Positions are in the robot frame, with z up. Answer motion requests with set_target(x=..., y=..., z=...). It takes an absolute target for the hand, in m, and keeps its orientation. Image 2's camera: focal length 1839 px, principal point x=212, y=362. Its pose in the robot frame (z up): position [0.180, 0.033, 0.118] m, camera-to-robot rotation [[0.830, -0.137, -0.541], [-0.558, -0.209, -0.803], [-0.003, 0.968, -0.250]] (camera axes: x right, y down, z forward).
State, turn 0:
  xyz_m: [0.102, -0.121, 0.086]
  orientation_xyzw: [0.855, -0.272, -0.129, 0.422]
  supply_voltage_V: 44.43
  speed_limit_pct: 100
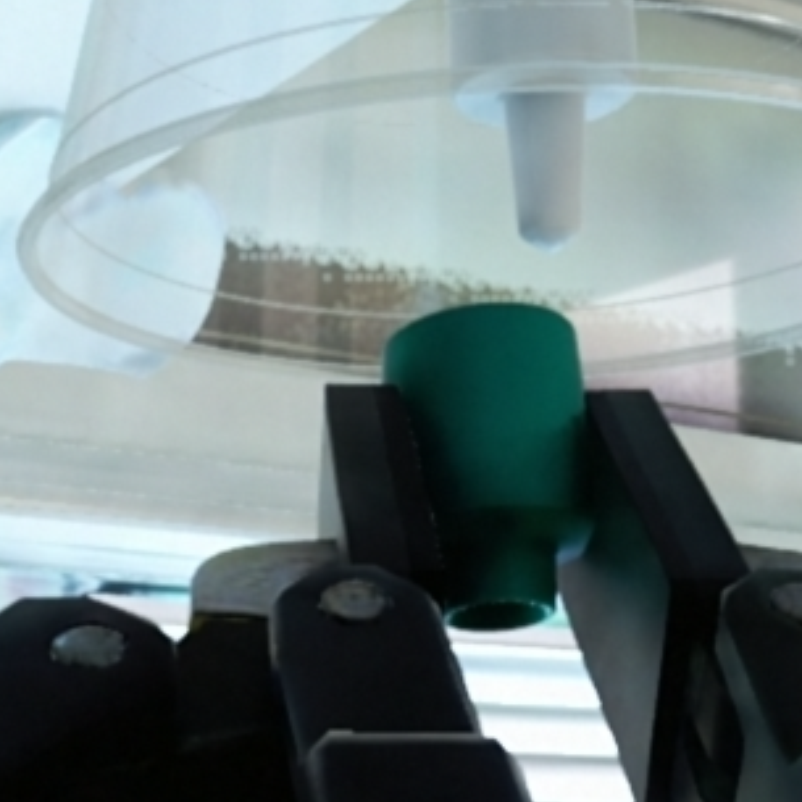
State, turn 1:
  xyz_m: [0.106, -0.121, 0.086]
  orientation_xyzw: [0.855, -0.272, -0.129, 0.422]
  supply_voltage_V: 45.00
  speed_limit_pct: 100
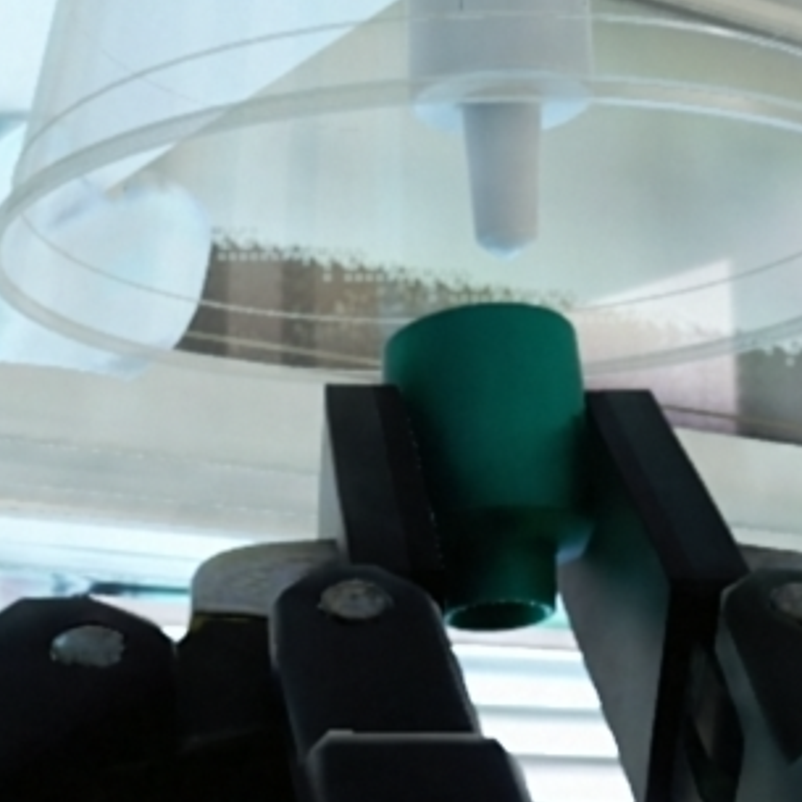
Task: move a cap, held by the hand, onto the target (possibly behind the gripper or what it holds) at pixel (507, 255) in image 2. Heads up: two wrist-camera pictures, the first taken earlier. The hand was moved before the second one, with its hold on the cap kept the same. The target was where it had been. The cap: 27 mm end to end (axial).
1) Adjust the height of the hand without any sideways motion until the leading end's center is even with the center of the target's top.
set_target(x=0.106, y=-0.121, z=0.078)
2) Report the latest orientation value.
[0.855, -0.272, -0.129, 0.422]
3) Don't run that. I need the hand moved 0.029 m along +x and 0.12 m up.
set_target(x=0.135, y=-0.121, z=0.206)
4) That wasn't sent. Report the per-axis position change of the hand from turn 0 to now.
[0.004, 0.000, 0.000]
